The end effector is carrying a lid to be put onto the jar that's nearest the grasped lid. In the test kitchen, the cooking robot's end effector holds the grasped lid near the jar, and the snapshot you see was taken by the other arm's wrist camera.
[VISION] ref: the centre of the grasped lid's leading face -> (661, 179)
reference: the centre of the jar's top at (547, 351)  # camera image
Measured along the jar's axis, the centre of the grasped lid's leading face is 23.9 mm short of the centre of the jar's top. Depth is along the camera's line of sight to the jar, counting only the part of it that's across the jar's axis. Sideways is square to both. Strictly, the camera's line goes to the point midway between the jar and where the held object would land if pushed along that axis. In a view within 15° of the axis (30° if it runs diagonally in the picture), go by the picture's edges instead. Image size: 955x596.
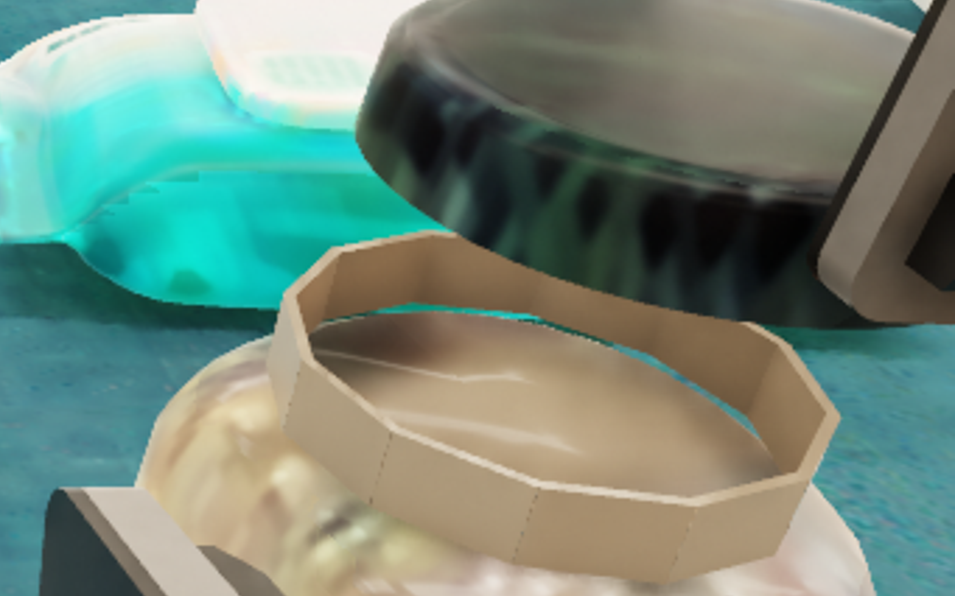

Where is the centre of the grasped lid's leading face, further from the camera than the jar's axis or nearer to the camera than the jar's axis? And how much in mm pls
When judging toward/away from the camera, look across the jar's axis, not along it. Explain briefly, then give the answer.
Bottom at (661, 179), jar at (547, 351)
Gap along the axis ≈ 23.9 mm
Pushed straight on, it lands at (599, 348)
Its miss has a component of 16.5 px further from the camera
Scale that way ≈ 3.86 px/mm
Offset = 16.5 / 3.86 = 4.3 mm
Final answer: 4.3 mm further
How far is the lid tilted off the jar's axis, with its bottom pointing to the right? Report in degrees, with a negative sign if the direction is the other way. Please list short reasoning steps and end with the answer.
Bottom at (661, 179)
10 mm back along its center line: (692, 102)
If it were straight, that would be at (690, 102)
The difference has a component of 2.9 px to the right
At about 10.22 px/mm, that's 2.9 / 10.22 = 0.3 mm
Its rear end leans asin(0.3 / 10) = 2° that way, so its bottom points to the left
Final answer: -2
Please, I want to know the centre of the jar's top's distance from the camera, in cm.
25.3 cm
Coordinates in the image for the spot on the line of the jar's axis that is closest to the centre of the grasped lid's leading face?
(606, 182)
